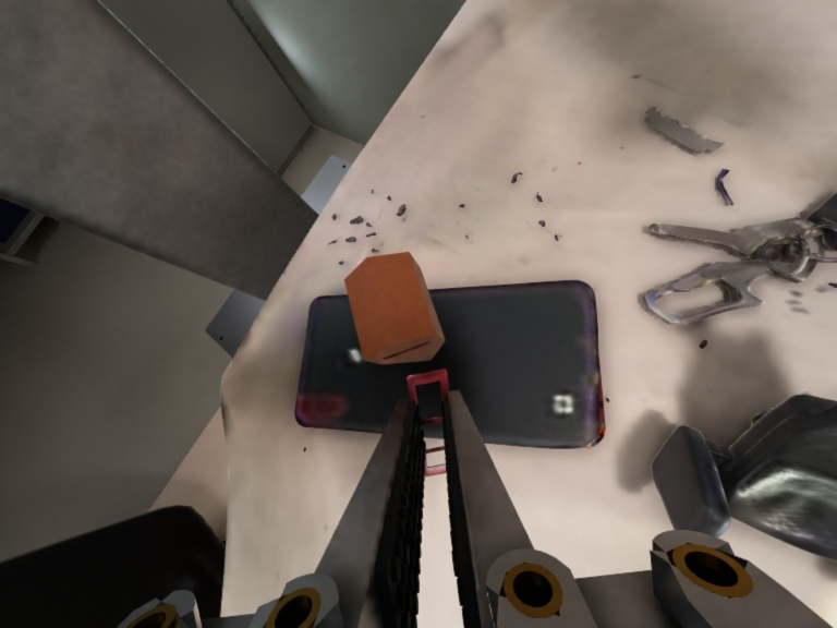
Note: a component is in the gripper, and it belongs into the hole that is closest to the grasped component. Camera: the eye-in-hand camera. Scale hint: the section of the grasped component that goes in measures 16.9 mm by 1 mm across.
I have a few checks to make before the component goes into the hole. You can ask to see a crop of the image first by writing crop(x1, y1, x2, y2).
crop(310, 300, 570, 560)
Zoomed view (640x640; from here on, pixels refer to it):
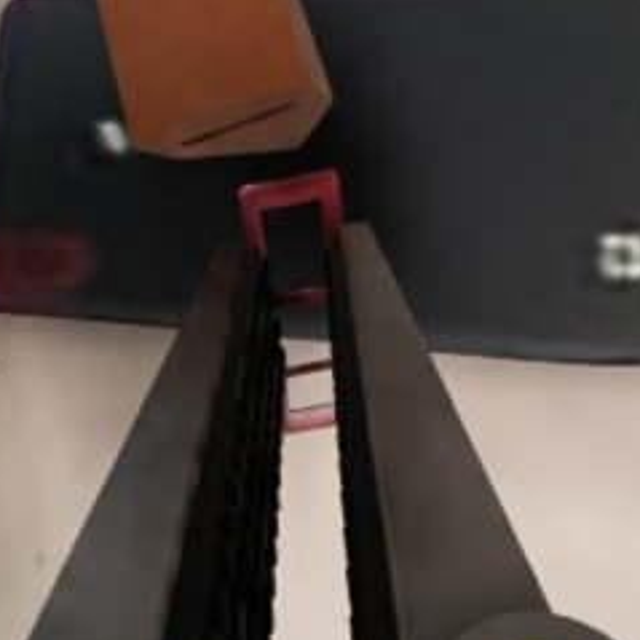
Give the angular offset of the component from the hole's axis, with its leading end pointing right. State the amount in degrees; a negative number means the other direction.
6
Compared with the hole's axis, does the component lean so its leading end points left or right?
right
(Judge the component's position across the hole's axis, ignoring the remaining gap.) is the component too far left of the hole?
no
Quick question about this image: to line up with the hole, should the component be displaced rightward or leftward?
It should be displaced leftward.
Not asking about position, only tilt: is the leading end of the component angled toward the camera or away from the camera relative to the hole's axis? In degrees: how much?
toward, 14 deg
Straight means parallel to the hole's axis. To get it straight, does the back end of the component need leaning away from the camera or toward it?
Toward the camera
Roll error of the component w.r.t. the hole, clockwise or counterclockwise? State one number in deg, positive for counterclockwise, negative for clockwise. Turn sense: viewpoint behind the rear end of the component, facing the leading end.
-6
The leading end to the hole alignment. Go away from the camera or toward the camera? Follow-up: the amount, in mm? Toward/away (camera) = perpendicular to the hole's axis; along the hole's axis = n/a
away, 2.9 mm
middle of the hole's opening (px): [238, 125]
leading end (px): [286, 177]
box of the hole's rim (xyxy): [177, 101, 298, 146]
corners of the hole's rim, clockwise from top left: [177, 144], [291, 101], [298, 106], [189, 146]
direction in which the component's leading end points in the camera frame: [-0.18, -0.98, 0.09]
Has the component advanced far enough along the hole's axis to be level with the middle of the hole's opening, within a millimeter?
no
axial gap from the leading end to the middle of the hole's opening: 11.2 mm
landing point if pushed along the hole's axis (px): [266, 112]
